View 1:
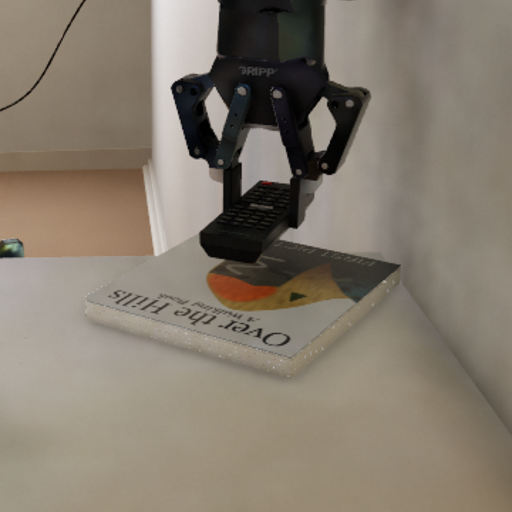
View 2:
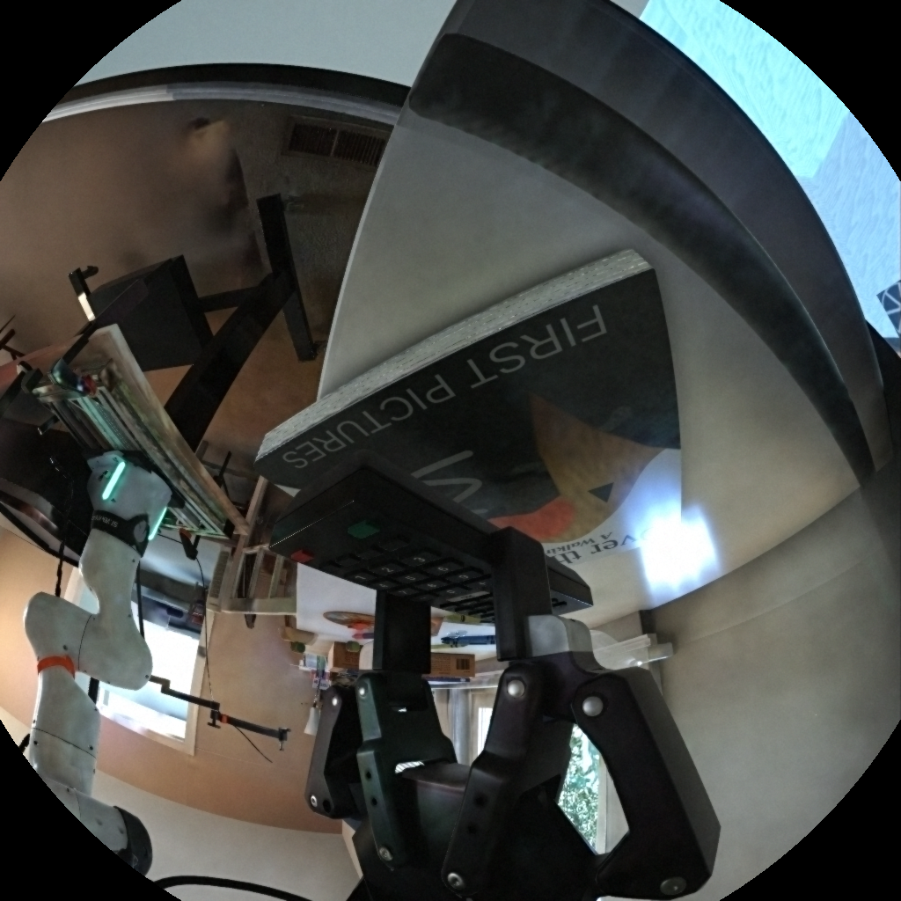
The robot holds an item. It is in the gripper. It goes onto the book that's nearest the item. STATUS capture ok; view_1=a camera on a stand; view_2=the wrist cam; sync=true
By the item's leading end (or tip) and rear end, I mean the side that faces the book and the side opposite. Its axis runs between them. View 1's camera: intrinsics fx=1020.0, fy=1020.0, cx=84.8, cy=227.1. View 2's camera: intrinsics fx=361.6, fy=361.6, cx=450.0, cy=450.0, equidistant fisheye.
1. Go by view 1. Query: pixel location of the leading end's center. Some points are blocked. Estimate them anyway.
[259, 232]
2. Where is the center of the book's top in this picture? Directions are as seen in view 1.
[245, 281]
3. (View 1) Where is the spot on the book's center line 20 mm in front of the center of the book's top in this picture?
[246, 255]
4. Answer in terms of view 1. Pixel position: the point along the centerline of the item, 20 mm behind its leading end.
[260, 206]
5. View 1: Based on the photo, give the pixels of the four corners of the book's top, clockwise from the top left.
[80, 298], [212, 225], [402, 264], [291, 357]
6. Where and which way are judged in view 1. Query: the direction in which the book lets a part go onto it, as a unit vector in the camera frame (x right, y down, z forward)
[0.03, 0.94, 0.34]
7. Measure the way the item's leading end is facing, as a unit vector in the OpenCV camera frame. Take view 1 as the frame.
[0.02, 0.94, 0.35]
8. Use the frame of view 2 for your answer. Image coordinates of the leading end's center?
[468, 544]
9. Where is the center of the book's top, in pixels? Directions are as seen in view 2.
[513, 514]
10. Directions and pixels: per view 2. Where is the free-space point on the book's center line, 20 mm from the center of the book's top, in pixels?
[516, 553]
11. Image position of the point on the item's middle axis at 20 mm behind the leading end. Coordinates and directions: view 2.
[469, 597]
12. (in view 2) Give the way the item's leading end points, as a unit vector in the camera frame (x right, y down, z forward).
[-0.01, -0.78, 0.63]
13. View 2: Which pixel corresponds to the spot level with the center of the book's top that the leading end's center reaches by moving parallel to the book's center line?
[466, 486]
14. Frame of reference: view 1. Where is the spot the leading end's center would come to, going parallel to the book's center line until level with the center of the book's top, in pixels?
[258, 265]
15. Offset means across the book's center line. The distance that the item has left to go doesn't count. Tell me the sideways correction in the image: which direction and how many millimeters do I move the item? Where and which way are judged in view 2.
Right, 19.2 mm
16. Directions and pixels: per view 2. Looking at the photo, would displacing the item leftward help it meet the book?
No
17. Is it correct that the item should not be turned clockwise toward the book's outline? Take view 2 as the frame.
No
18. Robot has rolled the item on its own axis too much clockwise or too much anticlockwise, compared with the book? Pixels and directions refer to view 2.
anticlockwise
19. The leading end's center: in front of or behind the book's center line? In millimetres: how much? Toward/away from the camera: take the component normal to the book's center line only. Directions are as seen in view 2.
in front, 26.4 mm
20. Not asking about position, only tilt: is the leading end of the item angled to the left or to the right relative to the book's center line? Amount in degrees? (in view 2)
left, 1 deg
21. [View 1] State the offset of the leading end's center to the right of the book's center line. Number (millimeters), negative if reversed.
8.7
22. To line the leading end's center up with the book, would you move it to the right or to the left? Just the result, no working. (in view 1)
left
